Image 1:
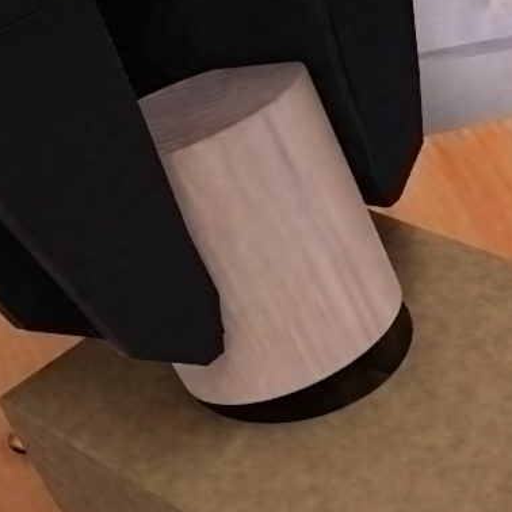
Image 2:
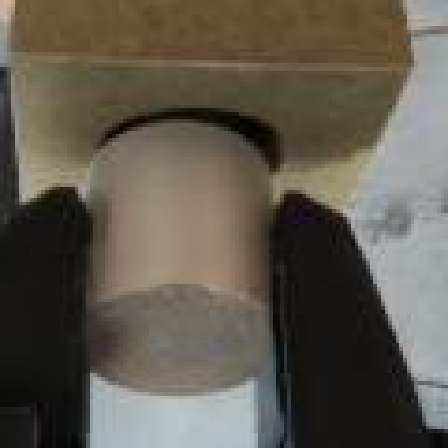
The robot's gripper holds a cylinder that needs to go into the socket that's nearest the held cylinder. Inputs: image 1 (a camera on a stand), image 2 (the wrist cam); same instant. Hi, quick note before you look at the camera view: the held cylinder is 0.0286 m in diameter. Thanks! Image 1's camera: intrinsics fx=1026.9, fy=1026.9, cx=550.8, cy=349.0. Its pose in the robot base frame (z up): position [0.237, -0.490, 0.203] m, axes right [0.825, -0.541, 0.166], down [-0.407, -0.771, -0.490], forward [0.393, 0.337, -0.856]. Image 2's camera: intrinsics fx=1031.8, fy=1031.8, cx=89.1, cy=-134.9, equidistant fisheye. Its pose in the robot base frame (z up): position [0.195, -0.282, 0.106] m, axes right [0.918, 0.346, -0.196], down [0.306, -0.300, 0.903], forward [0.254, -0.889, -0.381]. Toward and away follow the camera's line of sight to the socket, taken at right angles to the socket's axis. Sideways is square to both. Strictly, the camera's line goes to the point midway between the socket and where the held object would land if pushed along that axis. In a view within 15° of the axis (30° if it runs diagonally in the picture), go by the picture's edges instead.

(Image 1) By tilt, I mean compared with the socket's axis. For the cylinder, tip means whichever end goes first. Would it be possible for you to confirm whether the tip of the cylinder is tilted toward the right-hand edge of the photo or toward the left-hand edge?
It is tilted toward the right-hand edge.

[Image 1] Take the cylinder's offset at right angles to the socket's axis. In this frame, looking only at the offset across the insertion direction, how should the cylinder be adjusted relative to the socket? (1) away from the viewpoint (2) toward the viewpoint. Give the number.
1

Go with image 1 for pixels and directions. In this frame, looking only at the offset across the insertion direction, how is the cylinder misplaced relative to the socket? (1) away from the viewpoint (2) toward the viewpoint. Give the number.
2

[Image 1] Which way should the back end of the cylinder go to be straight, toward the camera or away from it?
Toward the camera, by 12.0°.

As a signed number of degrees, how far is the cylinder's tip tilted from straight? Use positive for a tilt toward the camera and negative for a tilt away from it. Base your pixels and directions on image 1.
+12.0°

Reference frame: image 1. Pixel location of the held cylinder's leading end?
[294, 333]

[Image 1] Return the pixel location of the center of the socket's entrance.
[298, 341]

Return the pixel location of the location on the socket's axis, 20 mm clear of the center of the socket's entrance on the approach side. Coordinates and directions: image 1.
[261, 211]

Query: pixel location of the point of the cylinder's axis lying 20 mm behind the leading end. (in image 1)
[222, 192]

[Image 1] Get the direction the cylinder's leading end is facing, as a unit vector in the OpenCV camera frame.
[0.28, 0.80, 0.53]

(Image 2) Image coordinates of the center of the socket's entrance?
[191, 156]

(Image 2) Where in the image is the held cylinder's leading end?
[177, 183]

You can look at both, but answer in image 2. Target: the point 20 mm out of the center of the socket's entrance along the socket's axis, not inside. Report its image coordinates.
[191, 276]

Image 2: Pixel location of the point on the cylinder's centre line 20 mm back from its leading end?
[178, 287]

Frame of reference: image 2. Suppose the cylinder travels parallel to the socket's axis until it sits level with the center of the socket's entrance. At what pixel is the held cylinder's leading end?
[177, 162]

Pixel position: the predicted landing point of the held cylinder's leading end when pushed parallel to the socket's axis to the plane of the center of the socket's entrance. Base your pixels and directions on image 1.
[301, 355]

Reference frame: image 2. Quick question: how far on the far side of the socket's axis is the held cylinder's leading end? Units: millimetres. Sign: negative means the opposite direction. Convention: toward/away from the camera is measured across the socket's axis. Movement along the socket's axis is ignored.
2.0
